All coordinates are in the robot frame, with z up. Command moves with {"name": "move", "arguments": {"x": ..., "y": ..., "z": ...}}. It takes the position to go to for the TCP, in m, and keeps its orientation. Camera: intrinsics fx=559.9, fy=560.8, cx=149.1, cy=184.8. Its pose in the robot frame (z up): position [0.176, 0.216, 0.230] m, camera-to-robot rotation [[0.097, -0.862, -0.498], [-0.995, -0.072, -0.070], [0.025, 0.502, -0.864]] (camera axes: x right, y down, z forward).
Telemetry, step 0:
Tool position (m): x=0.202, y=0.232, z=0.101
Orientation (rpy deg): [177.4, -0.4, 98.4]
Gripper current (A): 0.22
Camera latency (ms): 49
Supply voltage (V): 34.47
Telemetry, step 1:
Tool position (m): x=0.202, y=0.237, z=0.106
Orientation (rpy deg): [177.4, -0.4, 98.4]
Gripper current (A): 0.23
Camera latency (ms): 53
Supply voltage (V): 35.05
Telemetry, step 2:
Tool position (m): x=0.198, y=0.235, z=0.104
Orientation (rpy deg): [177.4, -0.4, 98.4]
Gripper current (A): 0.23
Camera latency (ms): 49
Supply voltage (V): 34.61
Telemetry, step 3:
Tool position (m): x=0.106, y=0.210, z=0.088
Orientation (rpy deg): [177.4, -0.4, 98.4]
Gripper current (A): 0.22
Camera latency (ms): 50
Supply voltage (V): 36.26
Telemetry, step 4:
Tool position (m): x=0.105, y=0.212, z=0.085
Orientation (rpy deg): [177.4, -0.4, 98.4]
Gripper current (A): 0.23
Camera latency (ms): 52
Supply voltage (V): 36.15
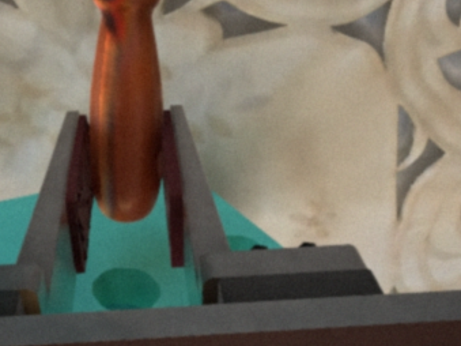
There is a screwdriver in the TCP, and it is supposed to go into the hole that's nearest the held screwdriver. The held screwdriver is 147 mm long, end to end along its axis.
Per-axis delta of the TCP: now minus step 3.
x=-0.001, y=0.002, z=-0.003
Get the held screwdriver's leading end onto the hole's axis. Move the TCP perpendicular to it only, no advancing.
{"name": "move", "arguments": {"x": 0.105, "y": 0.210, "z": 0.083}}
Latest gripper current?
0.23 A
